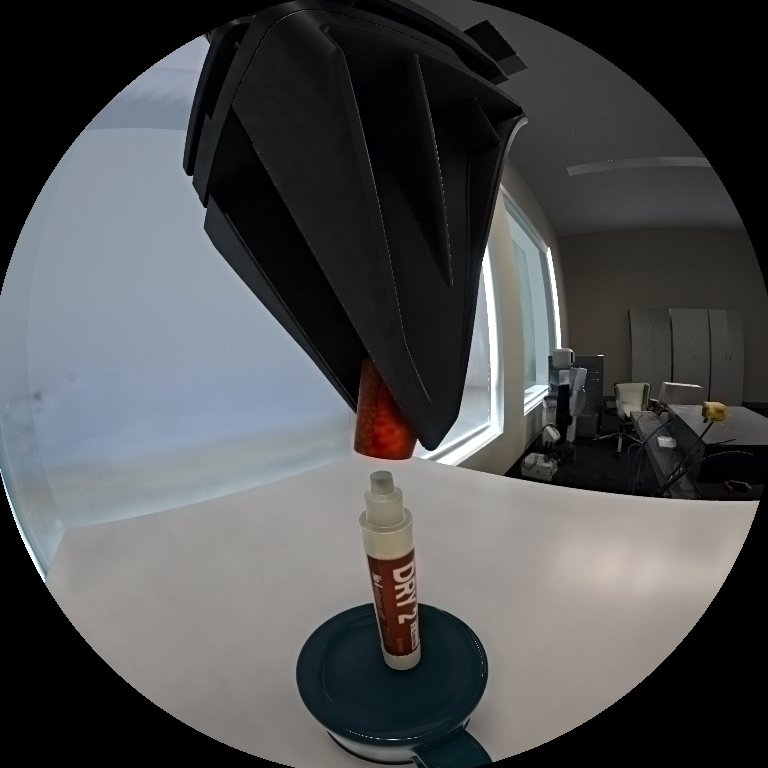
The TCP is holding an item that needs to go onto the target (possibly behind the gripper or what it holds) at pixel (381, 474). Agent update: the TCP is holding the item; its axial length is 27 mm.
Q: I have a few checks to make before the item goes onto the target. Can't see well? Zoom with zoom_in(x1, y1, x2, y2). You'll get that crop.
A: zoom_in(290, 350, 510, 570)
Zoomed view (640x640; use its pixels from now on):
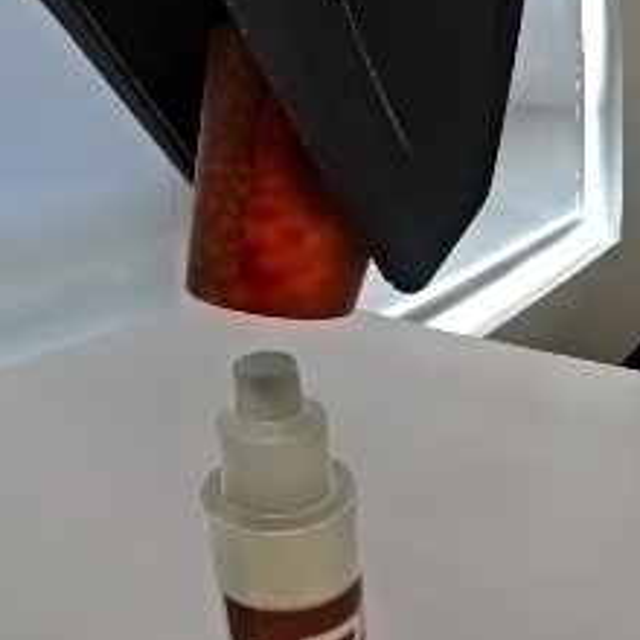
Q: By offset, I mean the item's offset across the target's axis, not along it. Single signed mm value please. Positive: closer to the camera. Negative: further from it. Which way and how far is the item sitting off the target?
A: 11.5
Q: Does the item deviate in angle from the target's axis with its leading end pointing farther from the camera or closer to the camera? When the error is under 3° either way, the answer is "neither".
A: Closer
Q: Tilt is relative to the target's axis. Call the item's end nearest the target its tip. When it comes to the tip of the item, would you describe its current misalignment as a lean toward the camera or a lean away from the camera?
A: Toward
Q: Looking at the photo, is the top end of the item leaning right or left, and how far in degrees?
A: Right, 11°
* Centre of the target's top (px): (265, 362)
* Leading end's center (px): (270, 300)
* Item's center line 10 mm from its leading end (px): (286, 183)
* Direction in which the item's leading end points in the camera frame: [-0.14, 0.99, -0.08]
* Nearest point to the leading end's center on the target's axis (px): (258, 260)
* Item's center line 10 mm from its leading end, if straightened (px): (262, 185)
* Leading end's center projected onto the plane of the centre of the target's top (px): (277, 414)
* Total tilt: 15°
